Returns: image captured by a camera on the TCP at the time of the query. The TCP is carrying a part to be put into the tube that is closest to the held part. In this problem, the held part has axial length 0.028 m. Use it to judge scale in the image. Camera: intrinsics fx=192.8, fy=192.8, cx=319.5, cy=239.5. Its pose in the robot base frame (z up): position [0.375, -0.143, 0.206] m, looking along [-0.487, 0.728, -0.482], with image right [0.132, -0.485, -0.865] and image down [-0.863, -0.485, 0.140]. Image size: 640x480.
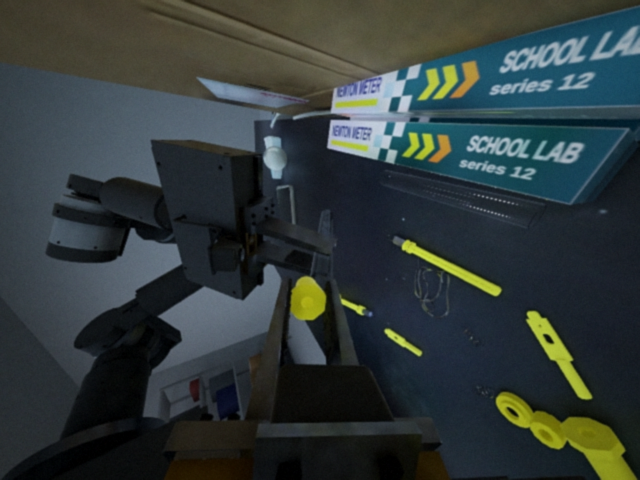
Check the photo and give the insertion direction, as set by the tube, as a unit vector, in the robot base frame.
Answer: [0.00, 0.84, -0.55]
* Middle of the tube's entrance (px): (321, 281)
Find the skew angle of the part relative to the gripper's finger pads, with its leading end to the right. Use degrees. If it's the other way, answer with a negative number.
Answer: -0.1
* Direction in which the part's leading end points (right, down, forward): [-0.10, -0.13, 0.99]
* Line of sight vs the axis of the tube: 41.3°
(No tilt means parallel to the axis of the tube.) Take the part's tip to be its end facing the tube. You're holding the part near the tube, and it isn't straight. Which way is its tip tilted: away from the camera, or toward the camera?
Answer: away
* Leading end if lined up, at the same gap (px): (320, 287)
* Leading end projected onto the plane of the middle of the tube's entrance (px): (307, 281)
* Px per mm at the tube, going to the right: 1.2
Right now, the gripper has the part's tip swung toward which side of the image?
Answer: Left
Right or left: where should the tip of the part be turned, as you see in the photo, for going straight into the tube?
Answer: right
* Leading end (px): (306, 286)
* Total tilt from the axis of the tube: 23.3°
